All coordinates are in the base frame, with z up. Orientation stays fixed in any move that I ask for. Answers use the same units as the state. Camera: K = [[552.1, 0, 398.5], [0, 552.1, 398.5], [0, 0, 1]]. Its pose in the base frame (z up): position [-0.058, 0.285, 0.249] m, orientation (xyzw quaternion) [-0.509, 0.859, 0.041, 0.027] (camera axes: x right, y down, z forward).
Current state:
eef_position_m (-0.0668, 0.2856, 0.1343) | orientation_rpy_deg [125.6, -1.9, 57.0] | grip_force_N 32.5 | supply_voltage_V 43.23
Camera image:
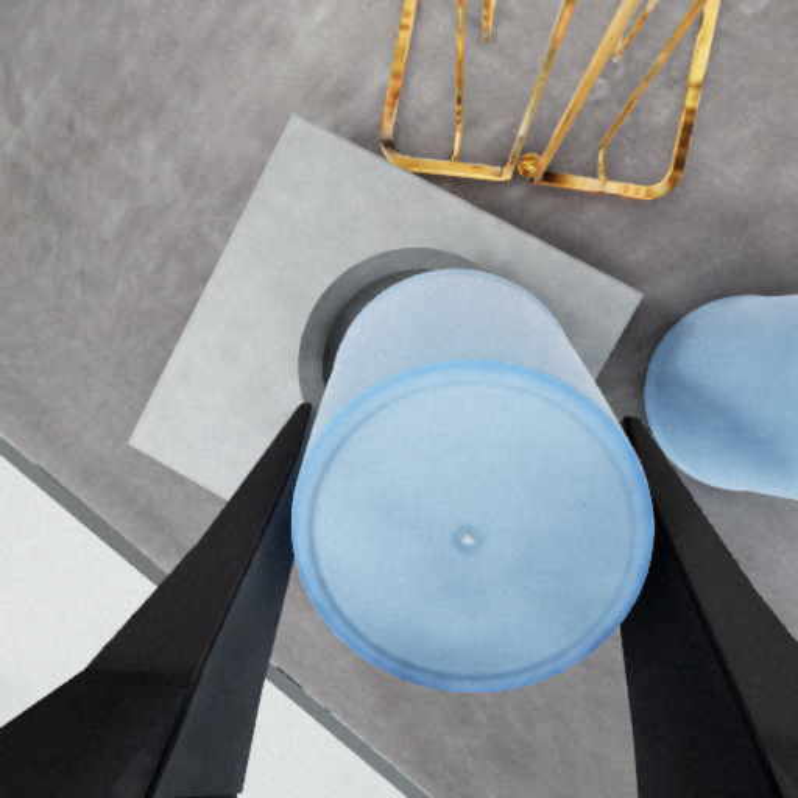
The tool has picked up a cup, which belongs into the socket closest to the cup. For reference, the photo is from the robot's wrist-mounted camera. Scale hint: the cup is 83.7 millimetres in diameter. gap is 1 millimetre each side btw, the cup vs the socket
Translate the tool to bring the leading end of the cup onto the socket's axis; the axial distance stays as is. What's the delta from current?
(0.0151, 0.0077, 0.0000)
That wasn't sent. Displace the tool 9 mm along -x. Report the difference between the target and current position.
(-0.0090, 0.0000, 0.0000)
